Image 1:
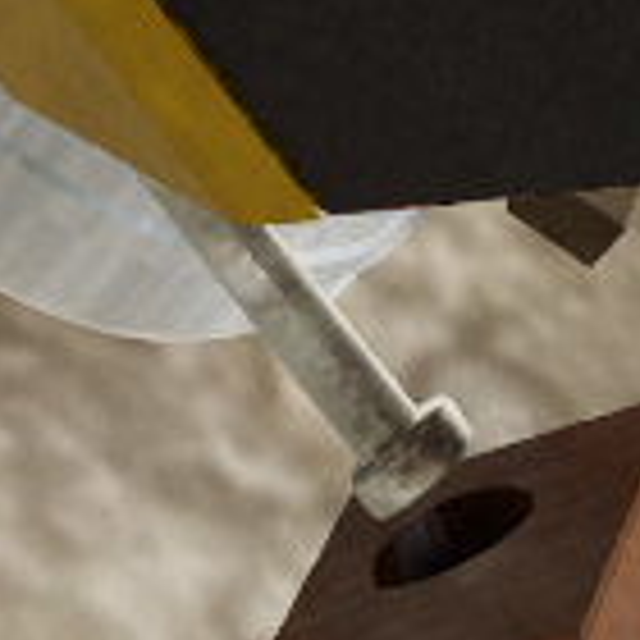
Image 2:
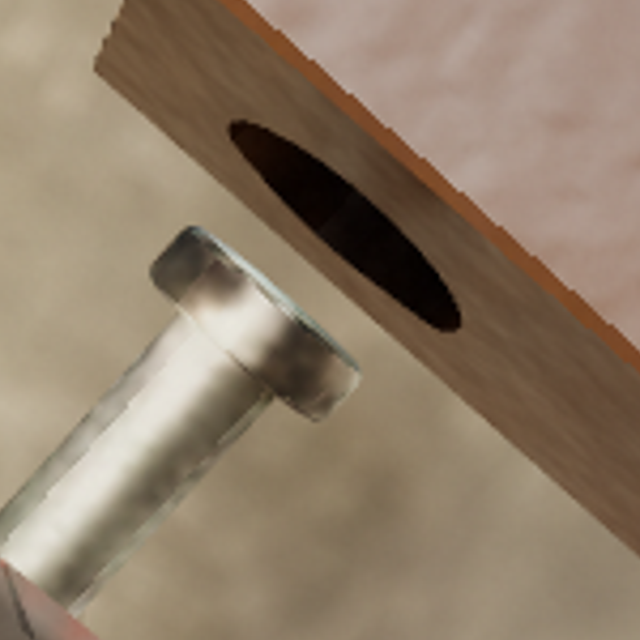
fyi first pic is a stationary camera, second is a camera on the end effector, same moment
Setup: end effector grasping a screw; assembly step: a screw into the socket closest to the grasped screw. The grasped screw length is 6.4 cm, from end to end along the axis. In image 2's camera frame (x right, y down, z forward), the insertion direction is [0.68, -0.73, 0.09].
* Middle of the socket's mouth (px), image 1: (453, 533)
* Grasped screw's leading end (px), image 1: (428, 473)
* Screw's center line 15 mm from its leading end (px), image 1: (273, 278)
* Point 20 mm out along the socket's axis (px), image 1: (321, 237)
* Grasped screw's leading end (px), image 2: (281, 294)
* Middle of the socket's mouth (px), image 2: (346, 222)
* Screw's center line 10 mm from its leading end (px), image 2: (117, 476)
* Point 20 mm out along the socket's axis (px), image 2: (19, 579)
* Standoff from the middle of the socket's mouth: 4.1 mm
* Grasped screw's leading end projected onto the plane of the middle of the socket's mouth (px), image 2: (347, 222)
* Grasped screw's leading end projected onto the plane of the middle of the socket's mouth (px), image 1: (454, 533)

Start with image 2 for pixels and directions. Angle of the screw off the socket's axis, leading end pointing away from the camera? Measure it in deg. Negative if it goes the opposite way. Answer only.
-15

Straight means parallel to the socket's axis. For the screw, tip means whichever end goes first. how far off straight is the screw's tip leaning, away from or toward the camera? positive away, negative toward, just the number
-15°

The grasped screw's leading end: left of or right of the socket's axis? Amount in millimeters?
0.0 mm

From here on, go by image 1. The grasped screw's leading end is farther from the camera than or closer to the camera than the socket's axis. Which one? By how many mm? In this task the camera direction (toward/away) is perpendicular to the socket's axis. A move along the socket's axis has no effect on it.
Closer, 0.1 mm
